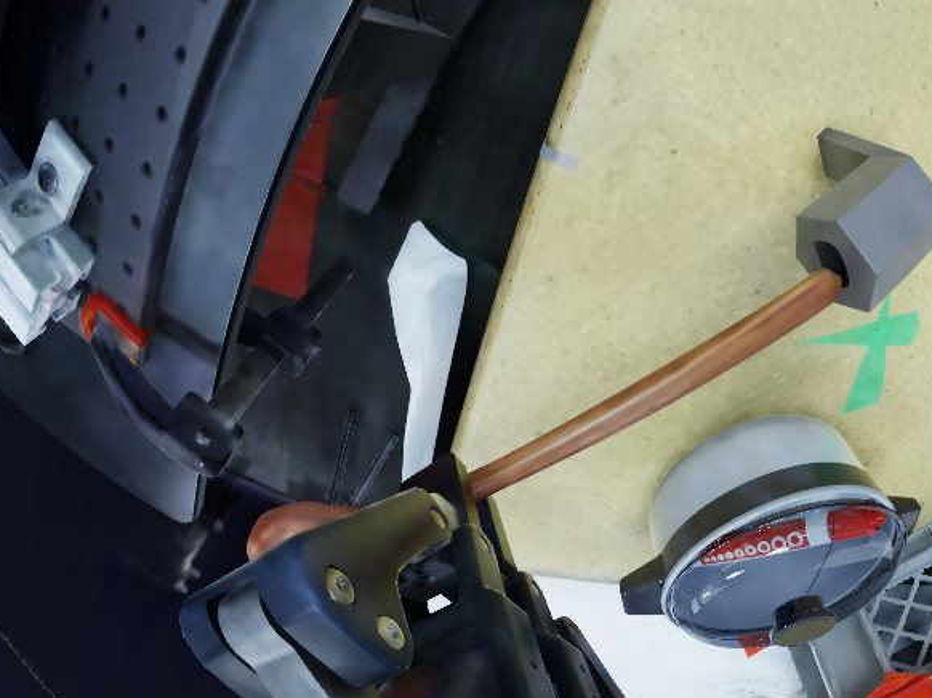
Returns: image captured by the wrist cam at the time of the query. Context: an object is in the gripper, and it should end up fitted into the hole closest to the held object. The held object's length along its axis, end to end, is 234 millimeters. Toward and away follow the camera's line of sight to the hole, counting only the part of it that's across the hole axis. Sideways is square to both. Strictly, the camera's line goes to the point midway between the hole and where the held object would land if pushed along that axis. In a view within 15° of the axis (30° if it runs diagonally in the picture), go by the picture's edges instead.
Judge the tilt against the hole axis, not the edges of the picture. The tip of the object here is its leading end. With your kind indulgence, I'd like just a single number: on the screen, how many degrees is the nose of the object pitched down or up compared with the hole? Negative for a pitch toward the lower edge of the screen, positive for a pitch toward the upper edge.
-6.5°
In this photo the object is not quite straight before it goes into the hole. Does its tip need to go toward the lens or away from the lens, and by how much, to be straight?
Away from the lens, 8.3°
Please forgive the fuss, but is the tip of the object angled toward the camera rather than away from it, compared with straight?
Yes
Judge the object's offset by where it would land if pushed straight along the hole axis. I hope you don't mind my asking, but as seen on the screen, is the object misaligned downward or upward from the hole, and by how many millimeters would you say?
Downward, 4.3 mm
